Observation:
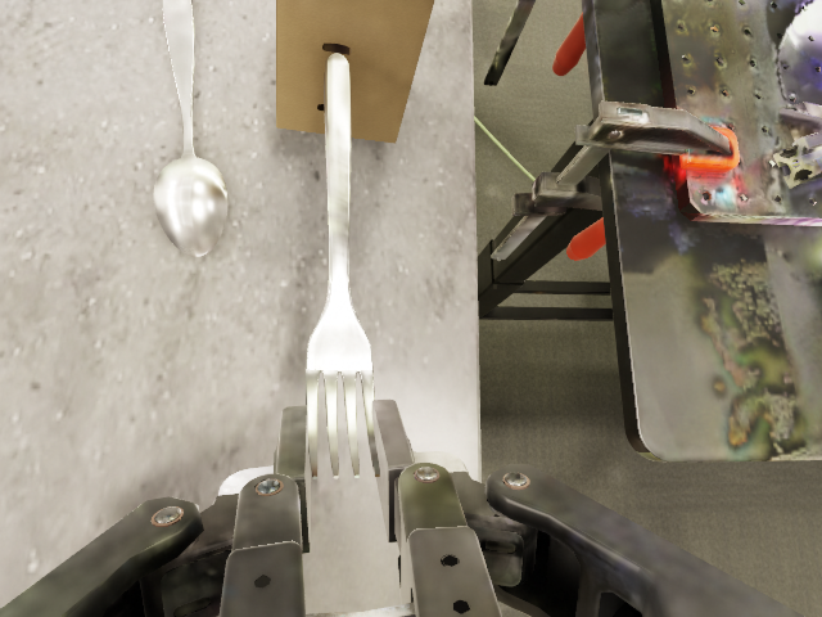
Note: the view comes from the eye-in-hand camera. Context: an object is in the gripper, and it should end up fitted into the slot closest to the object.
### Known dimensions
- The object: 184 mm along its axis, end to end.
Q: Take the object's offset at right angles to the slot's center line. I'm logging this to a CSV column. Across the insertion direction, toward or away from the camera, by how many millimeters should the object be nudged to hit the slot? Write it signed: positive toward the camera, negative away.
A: -1.5
